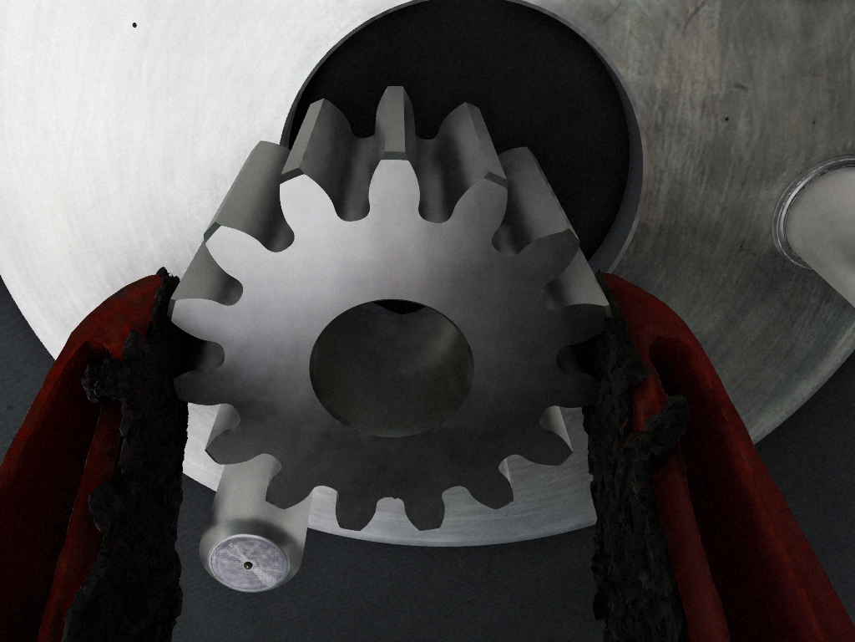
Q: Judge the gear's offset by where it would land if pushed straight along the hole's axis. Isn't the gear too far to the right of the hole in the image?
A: No
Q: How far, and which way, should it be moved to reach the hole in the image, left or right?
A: 10 mm right
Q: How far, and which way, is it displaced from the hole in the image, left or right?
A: 10 mm left
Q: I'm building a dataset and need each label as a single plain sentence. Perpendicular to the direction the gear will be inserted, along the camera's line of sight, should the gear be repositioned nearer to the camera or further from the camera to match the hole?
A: It should be repositioned nearer to the camera.
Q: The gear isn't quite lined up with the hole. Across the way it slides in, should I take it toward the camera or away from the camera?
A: toward
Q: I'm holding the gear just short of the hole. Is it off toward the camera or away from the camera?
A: It's off away from the camera.
